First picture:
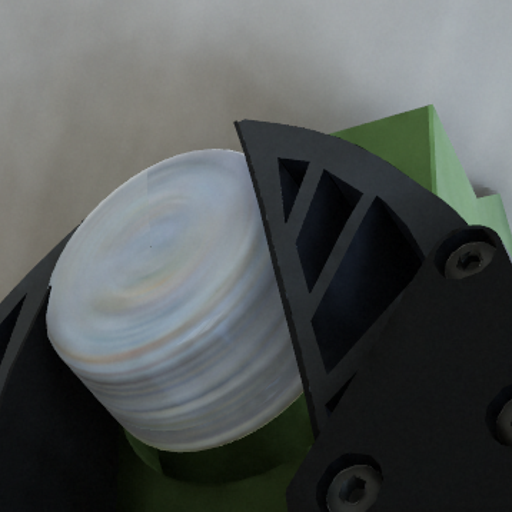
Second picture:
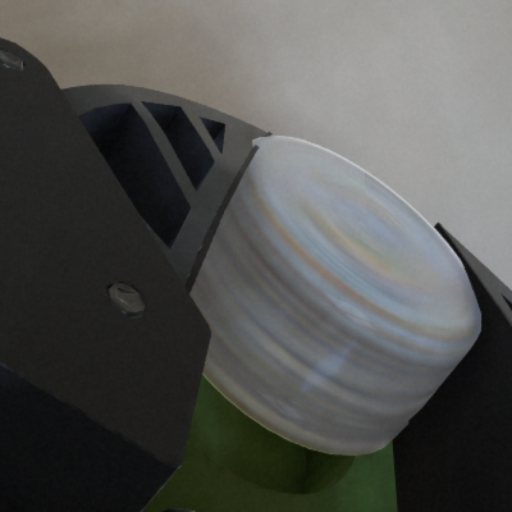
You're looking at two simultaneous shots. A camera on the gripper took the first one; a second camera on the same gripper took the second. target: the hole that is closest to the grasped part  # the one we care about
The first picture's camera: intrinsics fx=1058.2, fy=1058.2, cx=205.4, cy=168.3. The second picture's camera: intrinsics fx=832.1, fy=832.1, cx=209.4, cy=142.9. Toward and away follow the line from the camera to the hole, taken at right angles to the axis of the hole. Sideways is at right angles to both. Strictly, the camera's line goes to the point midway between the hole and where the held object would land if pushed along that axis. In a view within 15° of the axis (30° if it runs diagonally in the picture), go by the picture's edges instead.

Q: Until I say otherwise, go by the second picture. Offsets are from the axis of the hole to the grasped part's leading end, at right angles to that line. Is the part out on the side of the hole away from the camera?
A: No
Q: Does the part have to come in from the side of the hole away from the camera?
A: No
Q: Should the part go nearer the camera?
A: No
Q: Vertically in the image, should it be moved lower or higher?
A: Higher
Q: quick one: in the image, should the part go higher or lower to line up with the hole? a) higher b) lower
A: a
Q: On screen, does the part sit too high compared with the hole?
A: No
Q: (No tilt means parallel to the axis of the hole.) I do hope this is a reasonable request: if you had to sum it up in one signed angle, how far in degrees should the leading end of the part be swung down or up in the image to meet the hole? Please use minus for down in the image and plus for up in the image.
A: +4.5°
